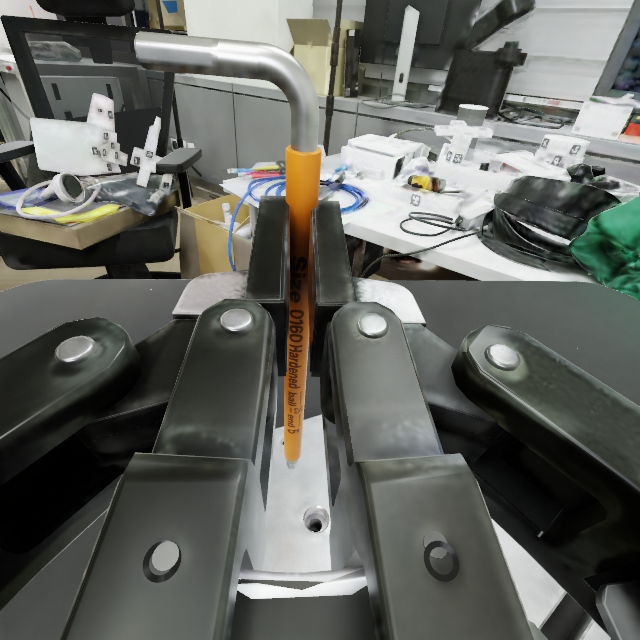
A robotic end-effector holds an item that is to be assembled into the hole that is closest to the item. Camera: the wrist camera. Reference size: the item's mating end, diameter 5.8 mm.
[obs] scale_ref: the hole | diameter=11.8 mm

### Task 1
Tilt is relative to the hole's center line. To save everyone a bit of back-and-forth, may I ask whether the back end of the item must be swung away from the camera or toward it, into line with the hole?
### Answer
Away
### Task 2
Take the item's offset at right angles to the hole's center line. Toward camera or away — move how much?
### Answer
11.1 mm toward the camera.
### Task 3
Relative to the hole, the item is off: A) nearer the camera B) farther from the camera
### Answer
B
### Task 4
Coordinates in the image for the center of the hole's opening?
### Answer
(316, 519)
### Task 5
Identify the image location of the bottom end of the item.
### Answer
(292, 465)
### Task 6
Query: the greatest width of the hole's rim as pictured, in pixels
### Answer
25 px
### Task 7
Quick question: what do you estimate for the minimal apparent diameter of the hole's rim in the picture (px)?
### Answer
24 px
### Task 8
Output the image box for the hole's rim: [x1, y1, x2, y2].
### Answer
[304, 506, 328, 531]
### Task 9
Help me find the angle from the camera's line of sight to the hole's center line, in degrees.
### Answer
24.8°
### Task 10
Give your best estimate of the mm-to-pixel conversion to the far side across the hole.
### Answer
2.1
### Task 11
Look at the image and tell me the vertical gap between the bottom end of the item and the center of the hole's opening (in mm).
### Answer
26.7 mm
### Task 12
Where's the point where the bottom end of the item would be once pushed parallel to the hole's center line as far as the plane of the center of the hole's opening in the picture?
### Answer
(290, 494)
